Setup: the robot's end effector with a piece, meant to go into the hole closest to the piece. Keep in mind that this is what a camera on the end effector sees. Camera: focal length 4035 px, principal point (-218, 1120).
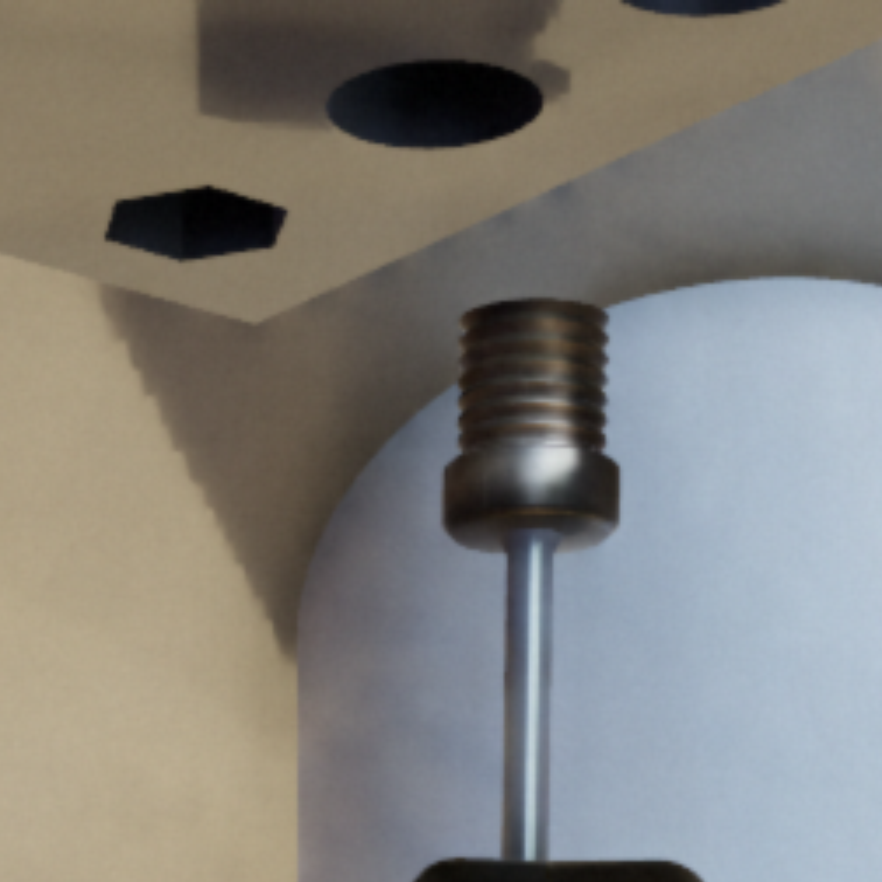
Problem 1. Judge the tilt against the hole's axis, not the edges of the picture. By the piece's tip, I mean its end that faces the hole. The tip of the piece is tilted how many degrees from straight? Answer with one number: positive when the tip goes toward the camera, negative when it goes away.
+3°
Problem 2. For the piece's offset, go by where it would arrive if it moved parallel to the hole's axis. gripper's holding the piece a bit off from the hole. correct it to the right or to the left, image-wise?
to the left
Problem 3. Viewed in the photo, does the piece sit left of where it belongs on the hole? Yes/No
No
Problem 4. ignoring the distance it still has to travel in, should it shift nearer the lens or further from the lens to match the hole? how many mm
further from the lens, 1.5 mm
